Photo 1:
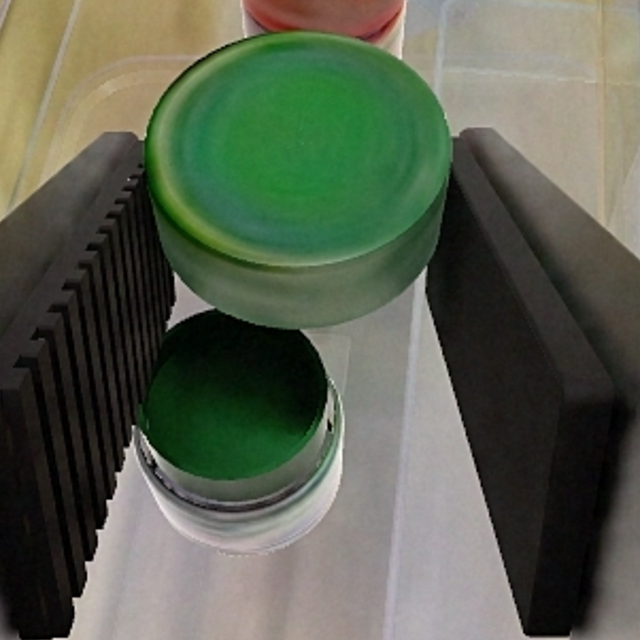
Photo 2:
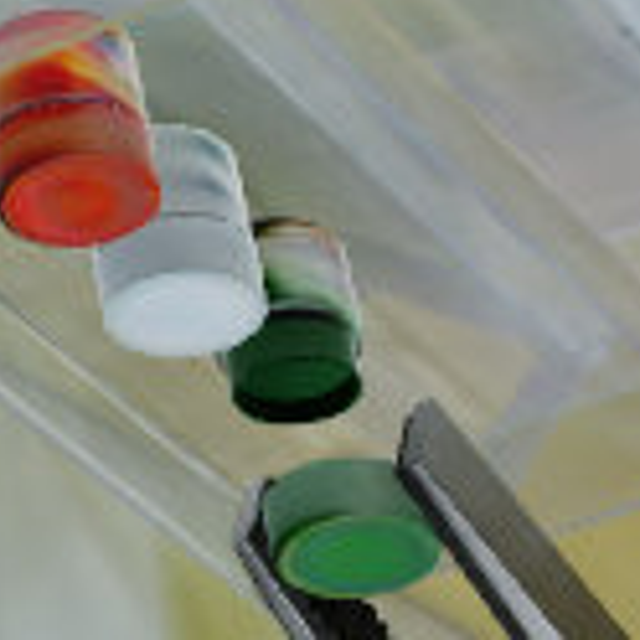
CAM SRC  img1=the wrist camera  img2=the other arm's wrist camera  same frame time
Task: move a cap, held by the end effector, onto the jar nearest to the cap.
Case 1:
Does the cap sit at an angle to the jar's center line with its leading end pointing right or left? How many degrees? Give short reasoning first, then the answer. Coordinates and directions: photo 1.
Leading end at (299, 208)
10 mm back along its center line: (297, 149)
If it were straight, that would be at (297, 150)
The difference has a component of 0.6 px right
At about 9.21 px/mm, that's 0.6 / 9.21 = 0.1 mm
Its back end leans asin(0.1 / 10) = 1° that way, so its leading end points left
=> 1° left
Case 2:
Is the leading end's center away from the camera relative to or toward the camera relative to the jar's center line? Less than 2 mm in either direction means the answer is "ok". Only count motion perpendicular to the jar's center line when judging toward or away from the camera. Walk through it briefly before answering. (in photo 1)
Photo 1: leading end at (299, 208), jar at (230, 389)
Photo 2: leading end at (345, 499), jar at (297, 391)
Let g be the gap along the axis, d the offset away from photo 1's camera, and s the offset to the right in photo 1
s ≈ 11.7 mm
In photo 1 it looks 19.3 mm out along the axis: 0.46 g + 0.89 d - 0.09 s = 19.3
In photo 2 it looks 20.1 mm out along the axis: 0.89 g - 0.37 d - 0.27 s = 20.1
Solving: g = 29.3 mm, d = 7.7 mm
=> away
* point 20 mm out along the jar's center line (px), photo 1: (215, 317)
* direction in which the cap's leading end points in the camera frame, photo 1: [0.02, 0.43, 0.90]
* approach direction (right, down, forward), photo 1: [0.02, 0.42, 0.91]
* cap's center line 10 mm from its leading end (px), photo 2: (356, 549)
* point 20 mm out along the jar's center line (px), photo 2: (318, 487)
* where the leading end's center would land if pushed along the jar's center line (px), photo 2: (312, 356)
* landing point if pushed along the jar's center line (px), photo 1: (304, 333)
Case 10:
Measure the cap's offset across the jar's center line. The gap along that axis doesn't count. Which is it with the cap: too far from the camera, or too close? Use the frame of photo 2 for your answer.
Too close to the camera, 13.2 mm.
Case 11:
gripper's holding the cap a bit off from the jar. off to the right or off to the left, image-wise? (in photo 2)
to the right
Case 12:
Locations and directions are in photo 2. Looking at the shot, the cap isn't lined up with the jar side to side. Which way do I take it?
Left
